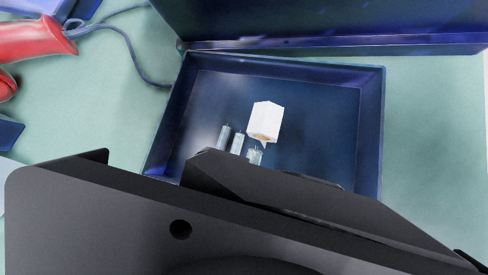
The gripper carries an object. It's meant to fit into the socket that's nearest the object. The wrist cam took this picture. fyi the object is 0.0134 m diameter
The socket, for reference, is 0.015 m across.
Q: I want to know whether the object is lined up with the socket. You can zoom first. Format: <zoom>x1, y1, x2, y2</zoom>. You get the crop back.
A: <zoom>220, 100, 320, 200</zoom>
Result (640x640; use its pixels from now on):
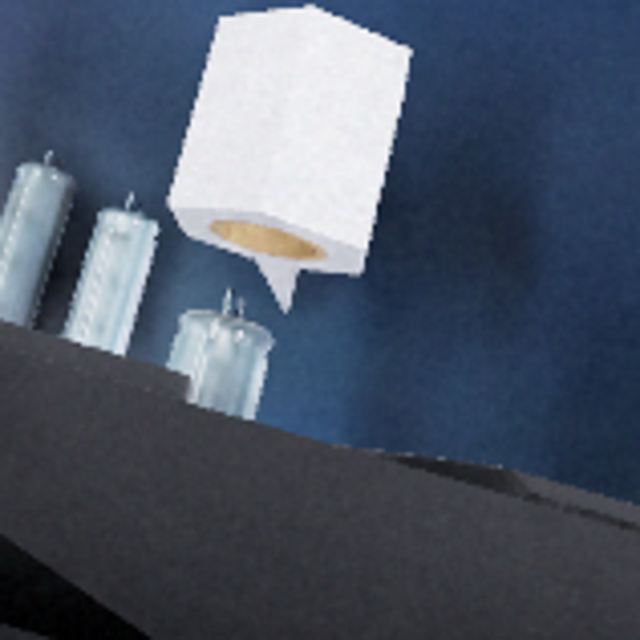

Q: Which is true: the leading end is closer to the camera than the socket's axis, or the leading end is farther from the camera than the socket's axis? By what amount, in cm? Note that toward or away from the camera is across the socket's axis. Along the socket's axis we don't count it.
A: Can't tell exactly from this view: probably between 0.90 cm closer and 0.20 cm farther. A closer look or another angle would help.

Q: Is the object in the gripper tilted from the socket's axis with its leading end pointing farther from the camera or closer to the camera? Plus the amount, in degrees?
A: closer, 1°

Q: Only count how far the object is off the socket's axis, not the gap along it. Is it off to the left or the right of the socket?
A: left

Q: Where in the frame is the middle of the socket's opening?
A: (266, 241)

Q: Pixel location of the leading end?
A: (236, 293)

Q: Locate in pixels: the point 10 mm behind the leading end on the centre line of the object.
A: (218, 361)

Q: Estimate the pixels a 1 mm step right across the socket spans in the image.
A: 6.7

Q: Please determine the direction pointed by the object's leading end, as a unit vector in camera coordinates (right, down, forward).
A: [0.27, -0.95, 0.18]

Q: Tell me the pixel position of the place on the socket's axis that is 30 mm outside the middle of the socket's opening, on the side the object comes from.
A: (215, 439)

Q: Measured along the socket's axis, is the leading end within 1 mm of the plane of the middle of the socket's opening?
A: no

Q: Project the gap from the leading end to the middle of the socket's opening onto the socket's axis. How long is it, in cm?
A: 0.94 cm

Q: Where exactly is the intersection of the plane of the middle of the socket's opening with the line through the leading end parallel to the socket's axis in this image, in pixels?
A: (252, 231)
